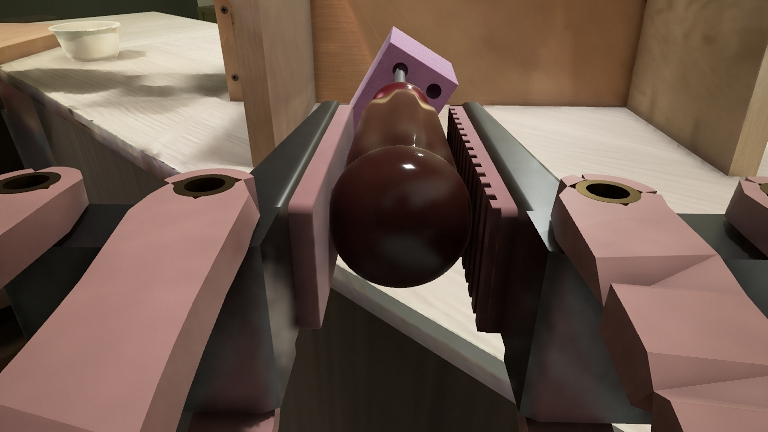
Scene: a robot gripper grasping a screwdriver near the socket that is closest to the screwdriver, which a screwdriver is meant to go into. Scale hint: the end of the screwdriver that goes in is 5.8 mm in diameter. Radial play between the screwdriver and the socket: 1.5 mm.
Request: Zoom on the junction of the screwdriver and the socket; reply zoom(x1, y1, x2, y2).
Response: zoom(340, 20, 440, 120)
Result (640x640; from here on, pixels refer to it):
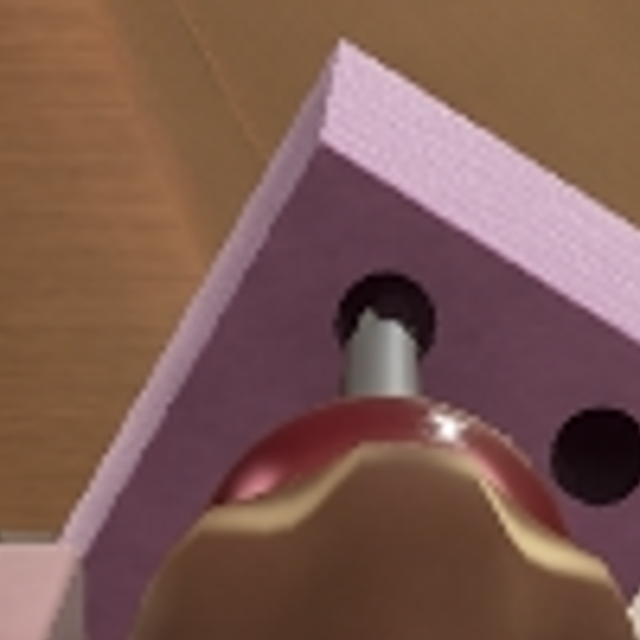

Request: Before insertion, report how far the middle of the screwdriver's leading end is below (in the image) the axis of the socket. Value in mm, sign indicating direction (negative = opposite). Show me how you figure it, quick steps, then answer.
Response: Leading end at (380, 342), socket at (385, 324)
Gap along the axis ≈ 14.8 mm
Pushed straight in, it lands at (383, 301)
Its miss has a component of 22.4 px toward the top of the picture
Scale that way ≈ 11.72 px/mm
Offset = 22.4 / 11.72 = 1.9 mm
Final answer: -1.9

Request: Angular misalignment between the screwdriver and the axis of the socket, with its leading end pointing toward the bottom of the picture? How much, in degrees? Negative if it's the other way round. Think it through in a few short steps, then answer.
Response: Leading end at (380, 342)
50 mm back along its center line: (381, 435)
If it were straight, that would be at (367, 518)
The difference has a component of 81.7 px toward the top of the picture
At about 14.66 px/mm, that's 81.7 / 14.66 = 5.6 mm
Its tail end leans asin(5.6 / 50) = 6° that way, so its leading end points toward the bottom of the picture
Final answer: 6
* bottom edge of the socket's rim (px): (385, 376)
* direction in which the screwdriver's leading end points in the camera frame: [0.03, -0.41, 0.91]
